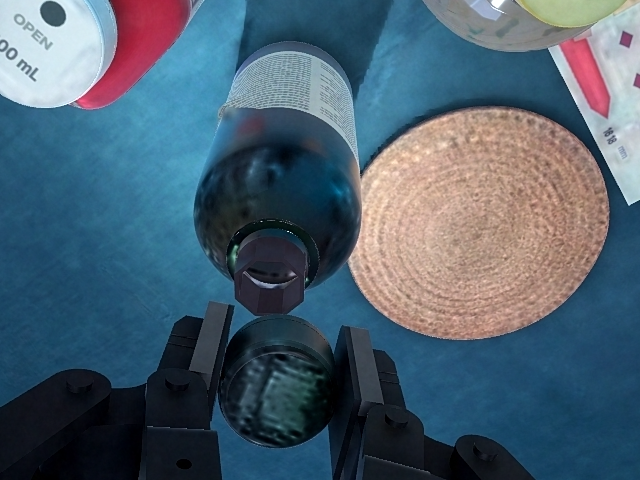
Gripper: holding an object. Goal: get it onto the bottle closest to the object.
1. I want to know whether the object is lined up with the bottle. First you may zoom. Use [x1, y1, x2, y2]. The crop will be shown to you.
[140, 210, 410, 480]
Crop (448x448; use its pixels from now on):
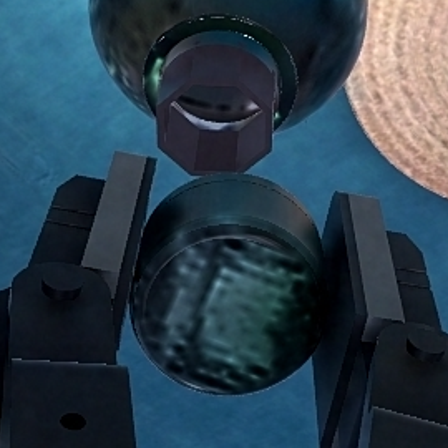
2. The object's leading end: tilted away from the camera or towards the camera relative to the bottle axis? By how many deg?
13° away
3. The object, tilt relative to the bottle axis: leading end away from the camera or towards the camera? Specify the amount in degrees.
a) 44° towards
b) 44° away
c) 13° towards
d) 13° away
d
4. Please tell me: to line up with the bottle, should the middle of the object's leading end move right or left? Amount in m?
0.005 m left
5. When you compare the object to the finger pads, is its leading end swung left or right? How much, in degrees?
1° right
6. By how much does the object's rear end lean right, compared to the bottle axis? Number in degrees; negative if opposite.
1
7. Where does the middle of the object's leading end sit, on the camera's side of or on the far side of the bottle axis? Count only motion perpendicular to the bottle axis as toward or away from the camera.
camera's side
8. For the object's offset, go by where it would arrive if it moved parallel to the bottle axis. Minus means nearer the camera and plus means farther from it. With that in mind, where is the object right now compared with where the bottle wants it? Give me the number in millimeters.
-6 mm
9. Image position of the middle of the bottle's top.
(214, 129)
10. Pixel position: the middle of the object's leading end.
(230, 256)
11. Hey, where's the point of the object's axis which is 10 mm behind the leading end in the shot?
(229, 286)
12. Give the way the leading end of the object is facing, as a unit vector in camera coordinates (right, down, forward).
[-0.04, -0.28, 0.96]
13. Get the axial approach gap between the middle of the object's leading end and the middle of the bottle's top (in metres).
0.045
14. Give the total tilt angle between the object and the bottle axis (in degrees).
13
